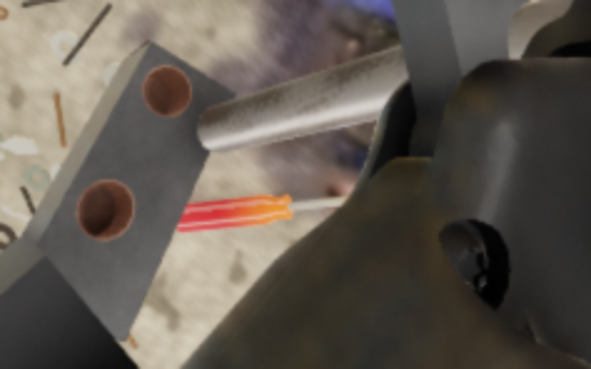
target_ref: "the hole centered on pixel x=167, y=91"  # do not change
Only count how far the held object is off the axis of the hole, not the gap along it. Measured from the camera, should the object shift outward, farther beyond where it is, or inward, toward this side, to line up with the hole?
Inward
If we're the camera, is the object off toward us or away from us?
away from us
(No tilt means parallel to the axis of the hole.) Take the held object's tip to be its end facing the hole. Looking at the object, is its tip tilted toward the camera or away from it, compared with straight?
toward
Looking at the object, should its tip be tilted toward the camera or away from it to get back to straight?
away
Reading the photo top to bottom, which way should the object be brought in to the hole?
Toward the top
